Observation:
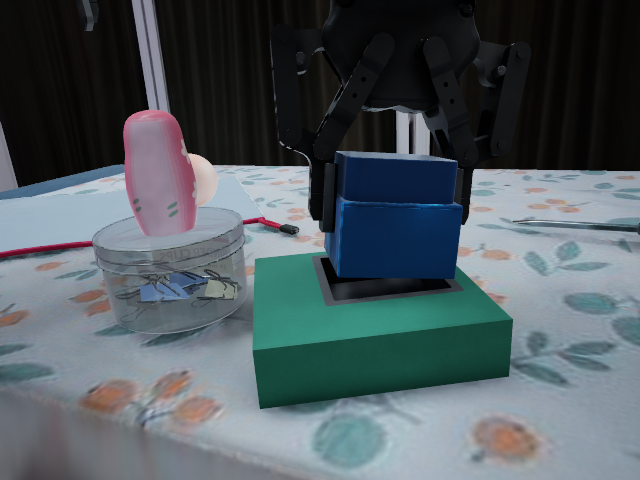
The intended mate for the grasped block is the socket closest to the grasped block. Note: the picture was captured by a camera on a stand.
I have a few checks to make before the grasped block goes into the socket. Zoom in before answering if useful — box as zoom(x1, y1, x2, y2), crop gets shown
zoom(250, 120, 500, 370)
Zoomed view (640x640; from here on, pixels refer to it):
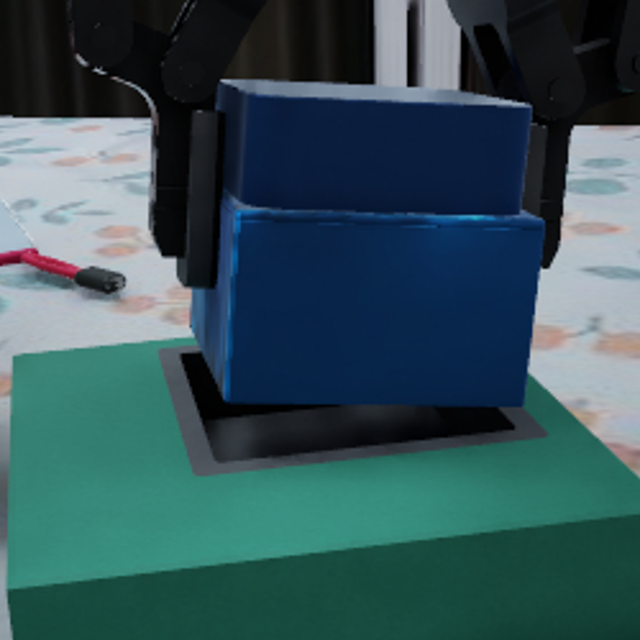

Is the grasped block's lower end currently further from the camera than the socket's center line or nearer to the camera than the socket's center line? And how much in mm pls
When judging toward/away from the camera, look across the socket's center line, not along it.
nearer, 1 mm

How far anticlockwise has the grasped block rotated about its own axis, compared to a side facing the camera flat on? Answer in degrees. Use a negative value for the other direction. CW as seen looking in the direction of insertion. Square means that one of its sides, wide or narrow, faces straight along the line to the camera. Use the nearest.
15

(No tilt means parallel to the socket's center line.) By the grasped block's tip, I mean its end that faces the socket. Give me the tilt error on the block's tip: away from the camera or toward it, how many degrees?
Toward the camera, 6°
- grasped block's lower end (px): [341, 362]
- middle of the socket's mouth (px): [332, 388]
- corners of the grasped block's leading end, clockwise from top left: [188, 325], [432, 330], [526, 407], [225, 403]
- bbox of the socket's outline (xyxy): [178, 328, 518, 463]
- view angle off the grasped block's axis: 75°
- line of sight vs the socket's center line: 67°
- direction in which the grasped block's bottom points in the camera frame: [-0.05, 0.97, 0.23]
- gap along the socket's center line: 7 mm
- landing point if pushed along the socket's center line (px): [342, 390]
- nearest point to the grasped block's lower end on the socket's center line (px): [331, 360]
